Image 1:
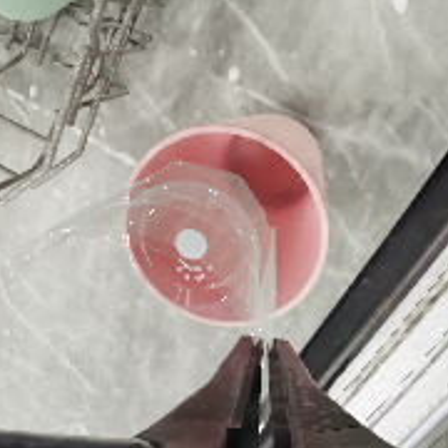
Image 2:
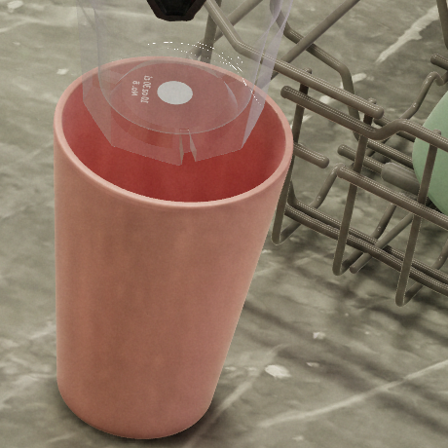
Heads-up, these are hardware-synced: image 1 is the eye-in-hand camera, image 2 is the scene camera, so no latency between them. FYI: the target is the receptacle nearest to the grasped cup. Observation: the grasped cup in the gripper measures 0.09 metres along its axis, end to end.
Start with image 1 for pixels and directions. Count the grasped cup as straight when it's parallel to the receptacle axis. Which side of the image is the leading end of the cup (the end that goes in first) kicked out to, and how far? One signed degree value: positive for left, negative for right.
3°

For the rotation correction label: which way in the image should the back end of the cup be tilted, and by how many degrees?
Left, 3°

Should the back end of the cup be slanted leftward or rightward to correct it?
It should be slanted leftward.

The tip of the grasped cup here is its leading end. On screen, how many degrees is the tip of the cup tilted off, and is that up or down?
2°, up

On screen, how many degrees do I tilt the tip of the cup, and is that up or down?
2°, down

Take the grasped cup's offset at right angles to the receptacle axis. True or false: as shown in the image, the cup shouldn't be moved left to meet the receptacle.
True

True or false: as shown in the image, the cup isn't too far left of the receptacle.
False

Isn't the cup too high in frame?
No

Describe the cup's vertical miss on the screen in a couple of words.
Too far down
